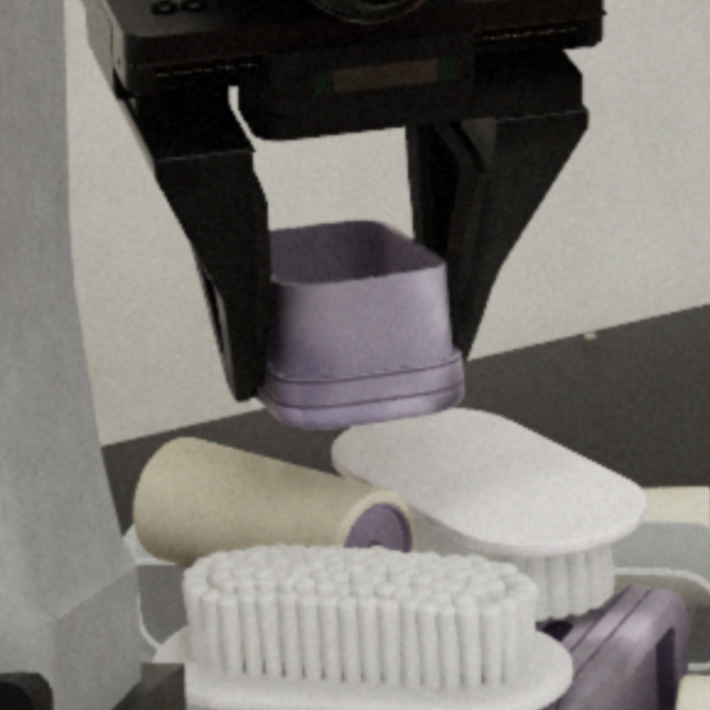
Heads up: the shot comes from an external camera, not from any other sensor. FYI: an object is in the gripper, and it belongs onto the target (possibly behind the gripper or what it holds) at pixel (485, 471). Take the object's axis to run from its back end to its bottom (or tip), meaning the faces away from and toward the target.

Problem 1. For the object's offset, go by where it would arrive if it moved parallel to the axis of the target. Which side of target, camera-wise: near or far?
Near.
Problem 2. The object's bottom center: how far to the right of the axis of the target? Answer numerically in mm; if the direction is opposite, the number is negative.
-30.7
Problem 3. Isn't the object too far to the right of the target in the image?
No
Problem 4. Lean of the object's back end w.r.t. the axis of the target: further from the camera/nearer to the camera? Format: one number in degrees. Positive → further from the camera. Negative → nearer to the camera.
+8
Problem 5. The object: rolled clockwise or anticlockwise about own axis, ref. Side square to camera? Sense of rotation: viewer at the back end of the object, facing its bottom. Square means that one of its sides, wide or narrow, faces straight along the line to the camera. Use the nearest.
anticlockwise
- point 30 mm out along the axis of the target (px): (478, 350)
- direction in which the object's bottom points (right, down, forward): [0.07, 0.97, 0.24]
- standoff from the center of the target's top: 27.0 mm
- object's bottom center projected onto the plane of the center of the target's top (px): (353, 500)
